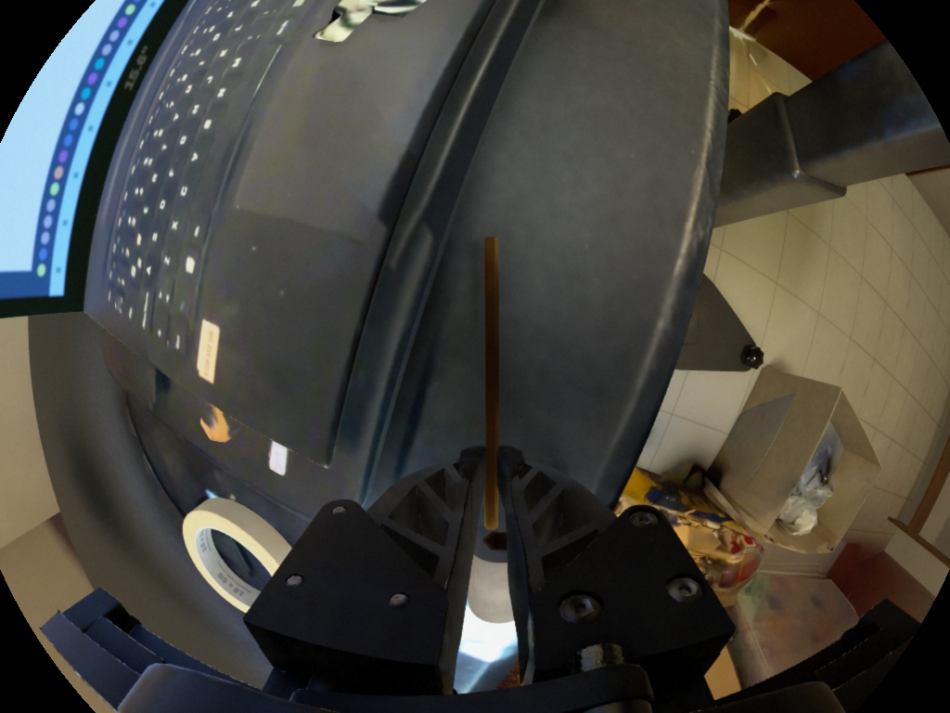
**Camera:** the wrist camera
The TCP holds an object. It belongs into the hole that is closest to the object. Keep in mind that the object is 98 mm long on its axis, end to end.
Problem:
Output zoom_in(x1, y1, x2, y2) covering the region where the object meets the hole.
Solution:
zoom_in(410, 420, 550, 560)
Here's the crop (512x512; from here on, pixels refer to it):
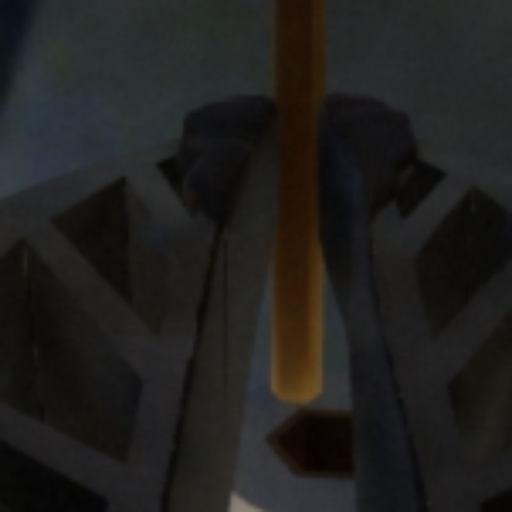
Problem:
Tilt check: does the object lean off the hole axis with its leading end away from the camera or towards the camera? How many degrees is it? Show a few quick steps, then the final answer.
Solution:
Leading end at [296, 391]
30 mm back along its center line: [298, 101]
If it were straight, that would be at [297, 117]
The difference has a component of 18.4 px away from the camera
At about 4.73 px/mm, that's 18.4 / 4.73 = 3.9 mm
Its back end leans asin(3.9 / 30) = 7° that way, so its leading end points towards the camera
So: towards, 7 deg
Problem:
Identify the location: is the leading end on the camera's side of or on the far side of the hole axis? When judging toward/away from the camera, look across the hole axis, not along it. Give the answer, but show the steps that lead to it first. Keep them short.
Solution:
Leading end at [296, 391], hole at [330, 443]
Gap along the axis ≈ 8.1 mm
Pushed straight in, it lands at [296, 453]
Its miss has a component of 10.4 px towards the camera
Scale that way ≈ 6.15 px/mm
Offset = 10.4 / 6.15 = 1.7 mm
So: camera's side
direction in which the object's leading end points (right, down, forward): [0.01, 1.00, 0.05]
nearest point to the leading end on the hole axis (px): [332, 381]
